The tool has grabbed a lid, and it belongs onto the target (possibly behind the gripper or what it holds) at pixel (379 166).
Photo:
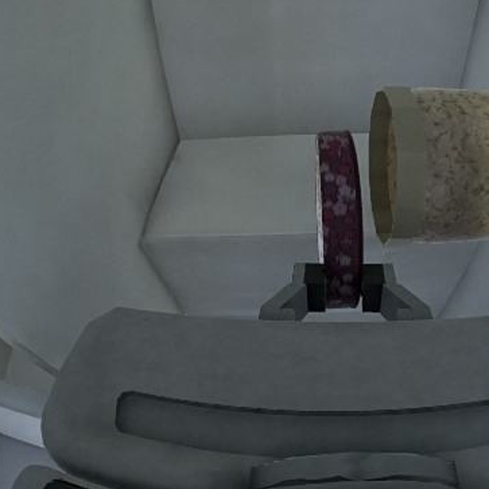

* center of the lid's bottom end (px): (350, 218)
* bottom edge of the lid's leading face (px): (353, 304)
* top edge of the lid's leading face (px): (347, 130)
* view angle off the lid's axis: 84°
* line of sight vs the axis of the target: 80°
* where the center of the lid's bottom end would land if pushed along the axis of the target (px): (381, 217)
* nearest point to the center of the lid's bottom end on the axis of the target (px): (348, 167)

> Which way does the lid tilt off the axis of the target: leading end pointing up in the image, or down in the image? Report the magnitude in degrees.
0°

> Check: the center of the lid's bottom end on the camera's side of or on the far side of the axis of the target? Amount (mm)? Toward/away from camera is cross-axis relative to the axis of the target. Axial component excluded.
Unclear from this view: somewhere between 9 mm to the camera's side and 9 mm to the far side. I'd look again from closer, or from another side.
